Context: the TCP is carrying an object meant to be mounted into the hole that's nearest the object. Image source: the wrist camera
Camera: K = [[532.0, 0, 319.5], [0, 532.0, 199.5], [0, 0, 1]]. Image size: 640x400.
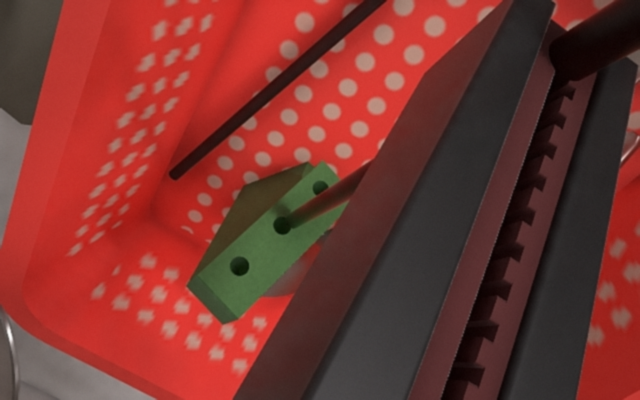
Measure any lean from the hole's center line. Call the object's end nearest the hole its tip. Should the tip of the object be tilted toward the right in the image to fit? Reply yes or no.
no
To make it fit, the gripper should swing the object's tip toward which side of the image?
Left
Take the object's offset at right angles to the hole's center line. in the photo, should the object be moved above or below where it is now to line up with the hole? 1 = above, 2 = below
2
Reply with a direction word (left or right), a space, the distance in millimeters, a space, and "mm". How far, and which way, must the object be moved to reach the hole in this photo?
left 3 mm
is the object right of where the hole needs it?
yes
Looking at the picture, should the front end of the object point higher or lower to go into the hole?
lower
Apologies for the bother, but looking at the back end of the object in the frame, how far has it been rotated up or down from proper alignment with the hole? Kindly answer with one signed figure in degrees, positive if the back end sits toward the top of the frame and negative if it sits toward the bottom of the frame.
-6°
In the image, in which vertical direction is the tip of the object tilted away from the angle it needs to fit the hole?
Up
